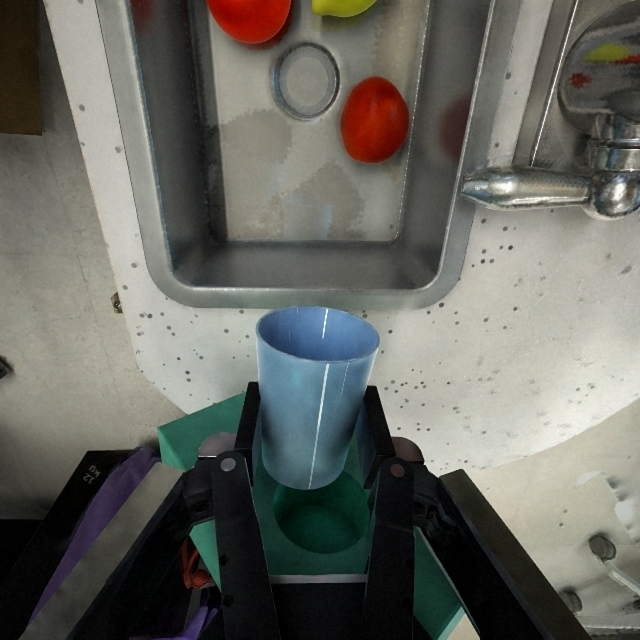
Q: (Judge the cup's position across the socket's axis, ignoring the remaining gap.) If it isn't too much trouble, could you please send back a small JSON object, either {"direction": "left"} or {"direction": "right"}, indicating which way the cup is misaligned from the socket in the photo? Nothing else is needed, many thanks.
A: {"direction": "left"}
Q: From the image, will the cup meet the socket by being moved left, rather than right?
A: No
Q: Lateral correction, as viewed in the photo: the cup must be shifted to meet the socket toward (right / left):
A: Right
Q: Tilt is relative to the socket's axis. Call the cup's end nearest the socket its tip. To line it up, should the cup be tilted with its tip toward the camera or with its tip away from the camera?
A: Tilt it 3.7° with its tip away from the camera.
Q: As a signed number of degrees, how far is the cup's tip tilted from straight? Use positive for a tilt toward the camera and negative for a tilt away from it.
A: +3.7°
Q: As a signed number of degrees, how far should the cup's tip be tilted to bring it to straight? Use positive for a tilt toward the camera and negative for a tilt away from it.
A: -3.7°
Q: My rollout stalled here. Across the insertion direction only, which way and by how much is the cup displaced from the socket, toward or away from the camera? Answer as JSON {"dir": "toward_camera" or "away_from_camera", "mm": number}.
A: {"dir": "away_from_camera", "mm": 12.5}
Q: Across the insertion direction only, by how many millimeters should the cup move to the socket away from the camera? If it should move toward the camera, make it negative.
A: -12.5 mm
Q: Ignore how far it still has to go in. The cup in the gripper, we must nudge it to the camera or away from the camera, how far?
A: To the camera, 12.5 mm.
